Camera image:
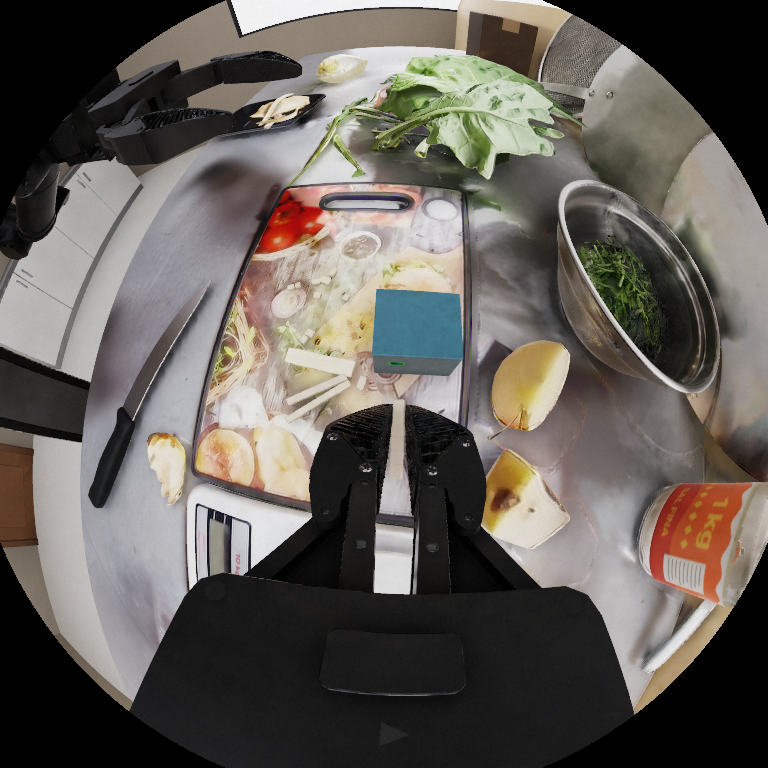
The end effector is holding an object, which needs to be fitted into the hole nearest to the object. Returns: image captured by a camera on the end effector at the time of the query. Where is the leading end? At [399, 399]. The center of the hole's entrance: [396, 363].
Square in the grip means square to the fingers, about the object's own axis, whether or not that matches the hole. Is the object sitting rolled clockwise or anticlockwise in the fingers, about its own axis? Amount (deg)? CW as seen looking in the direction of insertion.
Unclear from this view: probably between 12° anticlockwise and 51° anticlockwise. A closer look or another angle would help.
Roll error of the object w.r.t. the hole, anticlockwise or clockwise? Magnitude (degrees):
Hard to tell from this view: probably between 8° clockwise and 31° anticlockwise. A closer look or another angle would help.
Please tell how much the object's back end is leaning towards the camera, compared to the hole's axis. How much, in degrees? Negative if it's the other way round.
+1
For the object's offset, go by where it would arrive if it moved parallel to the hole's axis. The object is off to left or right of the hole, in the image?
Right
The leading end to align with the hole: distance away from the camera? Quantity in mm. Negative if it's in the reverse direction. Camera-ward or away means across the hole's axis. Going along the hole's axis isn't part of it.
+0.4
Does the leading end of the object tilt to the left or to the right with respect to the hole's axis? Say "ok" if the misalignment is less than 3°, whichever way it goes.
ok
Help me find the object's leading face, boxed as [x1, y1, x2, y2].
[393, 399, 405, 400]
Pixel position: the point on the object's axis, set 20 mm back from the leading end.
[398, 433]
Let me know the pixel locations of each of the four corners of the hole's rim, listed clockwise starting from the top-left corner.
[389, 362], [403, 362], [402, 364], [389, 364]
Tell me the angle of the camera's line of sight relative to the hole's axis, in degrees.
72
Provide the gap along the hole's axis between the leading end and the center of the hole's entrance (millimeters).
22.5
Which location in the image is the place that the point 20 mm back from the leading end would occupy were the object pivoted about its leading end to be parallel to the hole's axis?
[398, 433]
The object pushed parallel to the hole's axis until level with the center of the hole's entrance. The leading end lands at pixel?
[400, 363]
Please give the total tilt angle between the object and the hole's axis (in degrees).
1
